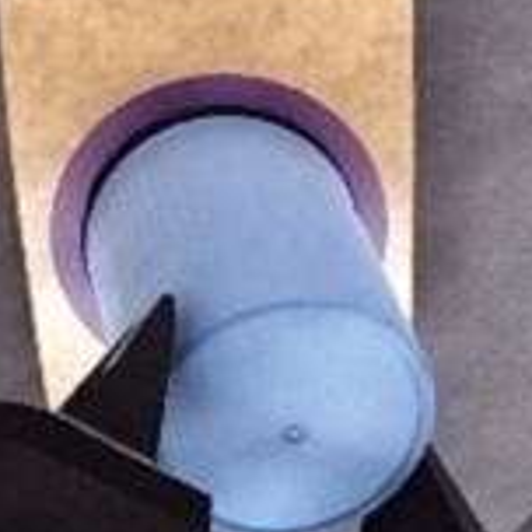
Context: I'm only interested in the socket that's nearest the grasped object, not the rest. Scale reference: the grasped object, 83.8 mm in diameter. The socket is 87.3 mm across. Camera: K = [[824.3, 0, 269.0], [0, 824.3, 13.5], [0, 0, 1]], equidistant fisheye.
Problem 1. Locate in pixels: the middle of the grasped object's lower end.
[224, 249]
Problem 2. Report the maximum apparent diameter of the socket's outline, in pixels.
279 px
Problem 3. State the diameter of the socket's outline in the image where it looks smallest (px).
254 px
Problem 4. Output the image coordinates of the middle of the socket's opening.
[221, 241]
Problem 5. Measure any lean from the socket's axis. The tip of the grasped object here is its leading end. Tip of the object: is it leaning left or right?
Left.
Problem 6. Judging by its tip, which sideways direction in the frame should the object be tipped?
Right
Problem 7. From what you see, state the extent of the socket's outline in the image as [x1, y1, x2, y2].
[81, 105, 359, 361]
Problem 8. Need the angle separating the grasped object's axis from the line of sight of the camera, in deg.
21 degrees
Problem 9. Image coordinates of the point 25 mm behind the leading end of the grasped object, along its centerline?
[235, 278]
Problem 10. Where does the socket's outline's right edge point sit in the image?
[358, 214]
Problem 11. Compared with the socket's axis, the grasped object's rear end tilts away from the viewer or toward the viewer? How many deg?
toward, 3 degrees
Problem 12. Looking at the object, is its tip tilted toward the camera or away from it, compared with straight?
away
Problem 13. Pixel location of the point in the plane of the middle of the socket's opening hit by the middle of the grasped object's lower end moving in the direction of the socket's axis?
[223, 244]
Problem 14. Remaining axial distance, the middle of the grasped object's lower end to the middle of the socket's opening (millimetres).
Unclear from this far: about 0 to 8 mm. A closer look would settle it.
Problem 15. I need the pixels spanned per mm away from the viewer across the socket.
2.9
